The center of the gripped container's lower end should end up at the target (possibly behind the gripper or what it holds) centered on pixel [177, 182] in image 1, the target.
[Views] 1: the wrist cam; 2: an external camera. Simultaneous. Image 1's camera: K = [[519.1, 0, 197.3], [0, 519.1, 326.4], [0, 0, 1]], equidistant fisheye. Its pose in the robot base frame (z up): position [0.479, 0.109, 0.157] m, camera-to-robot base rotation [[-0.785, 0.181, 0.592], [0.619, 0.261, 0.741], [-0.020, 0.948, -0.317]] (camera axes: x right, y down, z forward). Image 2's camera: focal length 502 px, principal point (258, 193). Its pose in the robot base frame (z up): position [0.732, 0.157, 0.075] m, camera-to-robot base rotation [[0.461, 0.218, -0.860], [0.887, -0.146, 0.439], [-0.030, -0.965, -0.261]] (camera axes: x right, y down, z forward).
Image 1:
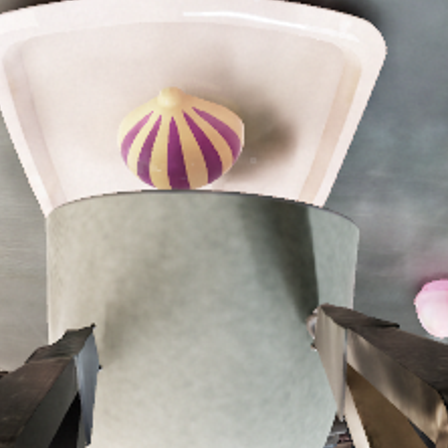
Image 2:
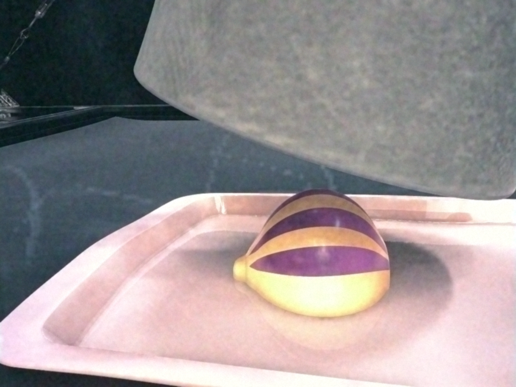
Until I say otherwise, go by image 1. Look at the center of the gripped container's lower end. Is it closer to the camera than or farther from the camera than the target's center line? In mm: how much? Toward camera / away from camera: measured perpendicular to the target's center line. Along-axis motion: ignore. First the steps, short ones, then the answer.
Image 1: leading end at (202, 227), target at (177, 182)
Image 2: leading end at (321, 122), target at (319, 193)
Let g be the gap along the axis, d the offset away from image 1's camera, and s the offset to the right in image 1
s ≈ 10.8 mm
In image 1 it looks 17.3 mm out along the axis: 0.83 g + 0.56 d - 0.02 s = 17.3
In image 2 it looks 0.6 mm across the axis (right is positive): 0.99 d + 0.1 s = 0.6
Solving: g = 21.4 mm, d = -0.5 mm
Answer: 0.5 mm closer
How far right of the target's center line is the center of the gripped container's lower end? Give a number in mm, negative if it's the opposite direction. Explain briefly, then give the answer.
Leading end at (202, 227), target at (177, 182)
Gap along the axis ≈ 21.5 mm
Pushed straight on, it lands at (203, 183)
Its miss has a component of 25.6 px right
Scale that way ≈ 2.37 px/mm
Offset = 25.6 / 2.37 = 10.8 mm
Answer: +10.8
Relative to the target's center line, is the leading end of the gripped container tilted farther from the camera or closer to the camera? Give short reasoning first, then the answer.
If it were straight, the gripped container would be seen about 60° from end-on
It's seen about 79° from end-on
Its tail end leans 79 - 60 = 19° farther from the camera, so its leading end points closer to the camera
Answer: Closer
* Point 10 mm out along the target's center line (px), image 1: (176, 202)
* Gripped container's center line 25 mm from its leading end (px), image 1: (200, 288)
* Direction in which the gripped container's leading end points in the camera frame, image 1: [0.03, -1.00, 0.00]
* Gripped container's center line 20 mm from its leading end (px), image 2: (341, 63)
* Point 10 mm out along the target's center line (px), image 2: (319, 163)
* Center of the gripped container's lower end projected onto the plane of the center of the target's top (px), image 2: (321, 185)
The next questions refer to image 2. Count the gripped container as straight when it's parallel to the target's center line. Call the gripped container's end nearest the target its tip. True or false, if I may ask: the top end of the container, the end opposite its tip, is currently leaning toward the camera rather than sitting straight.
True
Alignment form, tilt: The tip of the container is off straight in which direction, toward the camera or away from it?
The tip is off straight by 2° away from the camera.
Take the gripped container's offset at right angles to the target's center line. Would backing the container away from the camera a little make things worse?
Yes
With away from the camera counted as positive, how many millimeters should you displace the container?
-10.8 mm
